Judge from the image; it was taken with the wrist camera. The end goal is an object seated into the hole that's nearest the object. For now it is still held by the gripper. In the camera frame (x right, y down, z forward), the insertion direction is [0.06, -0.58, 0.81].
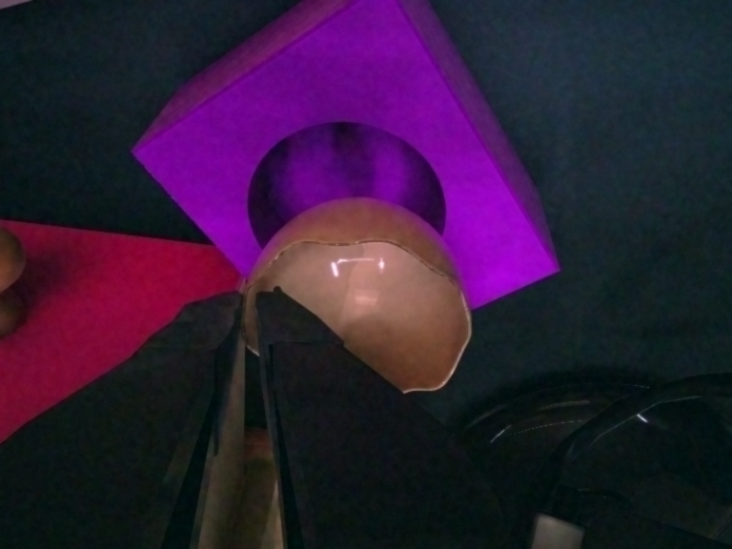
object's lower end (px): (365, 239)
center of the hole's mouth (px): (346, 215)
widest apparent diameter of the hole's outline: 199 px
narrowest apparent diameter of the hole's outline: 171 px
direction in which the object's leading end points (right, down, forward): [0.07, -0.64, 0.76]
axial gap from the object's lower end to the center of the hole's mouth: 0.2 cm
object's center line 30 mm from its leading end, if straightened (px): (355, 324)
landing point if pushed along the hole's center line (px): (366, 234)
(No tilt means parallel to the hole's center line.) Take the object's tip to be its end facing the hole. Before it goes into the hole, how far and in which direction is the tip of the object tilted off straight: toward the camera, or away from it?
5° toward the camera
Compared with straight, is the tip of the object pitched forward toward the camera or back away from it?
The tip is pitched forward toward the camera.
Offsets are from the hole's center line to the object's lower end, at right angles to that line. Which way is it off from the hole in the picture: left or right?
Right
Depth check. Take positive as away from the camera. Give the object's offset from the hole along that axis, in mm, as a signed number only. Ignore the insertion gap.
+4
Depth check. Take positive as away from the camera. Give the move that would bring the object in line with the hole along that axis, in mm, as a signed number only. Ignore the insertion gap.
-4
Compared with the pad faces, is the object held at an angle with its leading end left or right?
right
